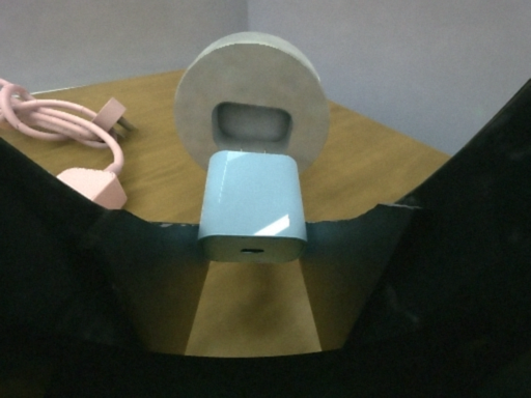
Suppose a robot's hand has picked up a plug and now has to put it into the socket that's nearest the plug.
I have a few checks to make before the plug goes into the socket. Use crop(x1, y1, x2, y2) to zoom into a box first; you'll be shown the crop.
crop(110, 40, 370, 300)
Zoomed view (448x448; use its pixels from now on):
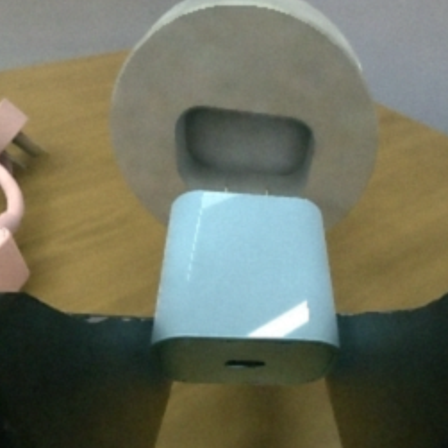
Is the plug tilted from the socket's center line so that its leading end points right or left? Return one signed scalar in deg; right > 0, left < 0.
-5
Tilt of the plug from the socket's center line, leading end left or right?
Left
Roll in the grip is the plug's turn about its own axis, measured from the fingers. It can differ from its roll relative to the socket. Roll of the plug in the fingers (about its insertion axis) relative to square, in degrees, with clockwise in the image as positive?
6°
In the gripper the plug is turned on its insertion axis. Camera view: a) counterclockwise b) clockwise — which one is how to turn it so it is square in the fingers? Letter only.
a
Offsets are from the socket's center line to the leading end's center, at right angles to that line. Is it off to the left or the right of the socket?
right
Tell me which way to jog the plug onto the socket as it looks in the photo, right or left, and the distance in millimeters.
Left, 2.3 millimeters
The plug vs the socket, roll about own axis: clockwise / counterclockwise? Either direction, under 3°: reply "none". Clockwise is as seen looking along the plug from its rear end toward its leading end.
none
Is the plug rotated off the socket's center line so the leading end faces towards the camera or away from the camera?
Towards
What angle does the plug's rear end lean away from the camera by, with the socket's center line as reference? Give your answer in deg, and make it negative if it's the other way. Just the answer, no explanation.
10
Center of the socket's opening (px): (244, 157)
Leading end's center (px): (246, 190)
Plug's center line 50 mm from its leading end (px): (245, 331)
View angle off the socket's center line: 29°
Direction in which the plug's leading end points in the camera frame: [-0.03, -0.82, 0.57]
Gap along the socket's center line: 0.0196 m
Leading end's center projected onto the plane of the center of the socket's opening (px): (250, 159)
